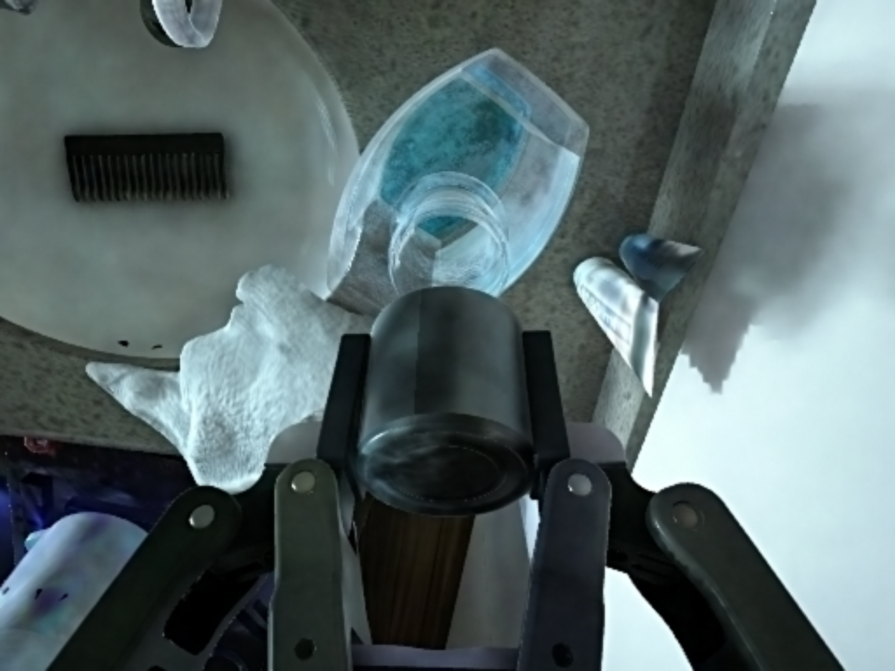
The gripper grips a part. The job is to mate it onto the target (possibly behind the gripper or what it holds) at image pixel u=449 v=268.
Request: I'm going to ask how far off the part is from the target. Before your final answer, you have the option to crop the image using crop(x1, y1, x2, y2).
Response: crop(210, 130, 640, 560)
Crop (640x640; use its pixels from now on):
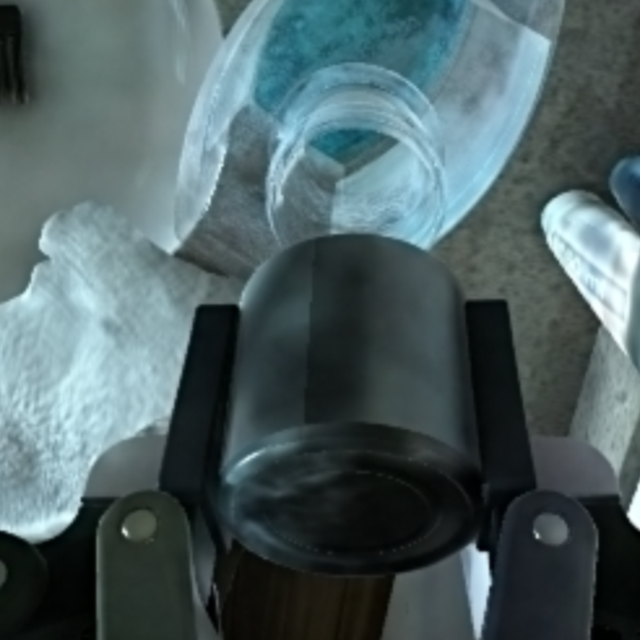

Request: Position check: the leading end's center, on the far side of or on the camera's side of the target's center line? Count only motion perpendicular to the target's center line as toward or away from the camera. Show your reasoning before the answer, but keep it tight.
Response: Leading end at [354, 318], target at [356, 207]
Gap along the axis ≈ 14.0 mm
Pushed straight on, it lands at [355, 287]
Its miss has a component of 80.0 px away from the camera
Scale that way ≈ 4.67 px/mm
Offset = 80.0 / 4.67 = 17.1 mm
Answer: far side

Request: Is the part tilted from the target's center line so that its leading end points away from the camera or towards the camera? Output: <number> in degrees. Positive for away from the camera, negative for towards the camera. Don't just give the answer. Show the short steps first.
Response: Leading end at [354, 318]
30 mm back along its center line: [352, 452]
If it were straight, that would be at [353, 406]
The difference has a component of 51.4 px away from the camera
At about 5.29 px/mm, that's 51.4 / 5.29 = 9.7 mm
Its rear end leans asin(9.7 / 30) = 19° that way, so its leading end points towards the camera
Answer: -19

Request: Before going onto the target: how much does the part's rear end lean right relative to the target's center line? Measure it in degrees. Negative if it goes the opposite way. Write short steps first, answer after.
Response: Leading end at [354, 318]
30 mm back along its center line: [352, 452]
If it were straight, that would be at [353, 406]
The difference has a component of 0.7 px left
At about 6.38 px/mm, that's 0.7 / 6.38 = 0.1 mm
Its rear end leans asin(0.1 / 30) = 0° that way
Answer: 0

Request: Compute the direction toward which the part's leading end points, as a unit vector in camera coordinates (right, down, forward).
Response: [0.01, -0.70, 0.71]

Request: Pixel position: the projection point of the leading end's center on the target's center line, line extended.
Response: [356, 232]
